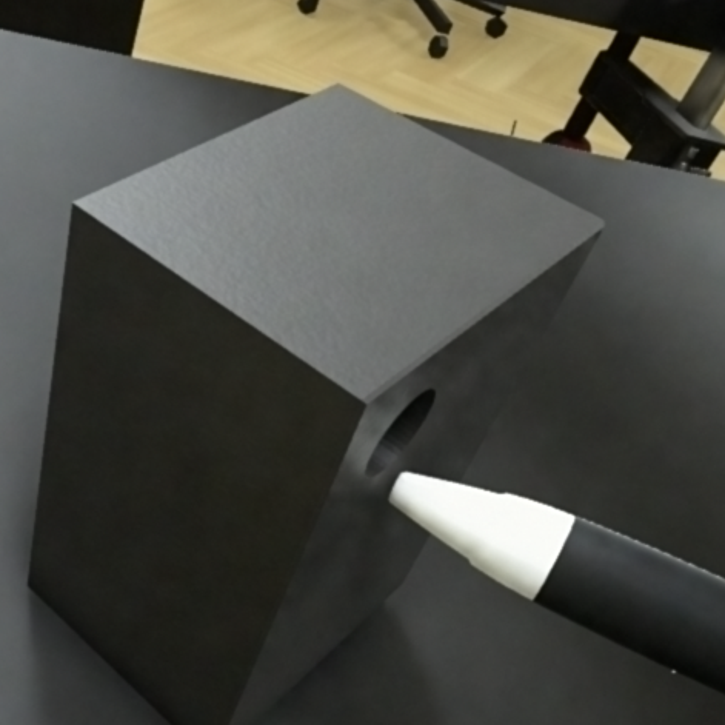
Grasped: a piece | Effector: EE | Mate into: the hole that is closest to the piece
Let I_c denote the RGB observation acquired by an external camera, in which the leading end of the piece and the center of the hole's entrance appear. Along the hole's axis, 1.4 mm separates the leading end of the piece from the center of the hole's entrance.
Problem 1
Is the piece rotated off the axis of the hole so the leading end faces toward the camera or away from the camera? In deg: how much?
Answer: 6.4 degrees toward
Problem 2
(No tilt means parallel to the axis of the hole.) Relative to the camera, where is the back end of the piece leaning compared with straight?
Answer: Away from the camera
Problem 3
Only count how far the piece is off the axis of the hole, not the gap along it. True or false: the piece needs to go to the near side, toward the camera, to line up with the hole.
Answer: True
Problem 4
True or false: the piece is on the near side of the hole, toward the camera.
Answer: False
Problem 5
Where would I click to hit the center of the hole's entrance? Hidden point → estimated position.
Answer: [400, 434]
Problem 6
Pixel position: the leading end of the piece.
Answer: [395, 486]
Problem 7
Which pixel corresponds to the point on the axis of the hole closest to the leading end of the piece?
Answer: [410, 441]
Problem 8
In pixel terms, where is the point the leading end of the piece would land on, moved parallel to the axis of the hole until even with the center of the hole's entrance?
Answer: [385, 479]
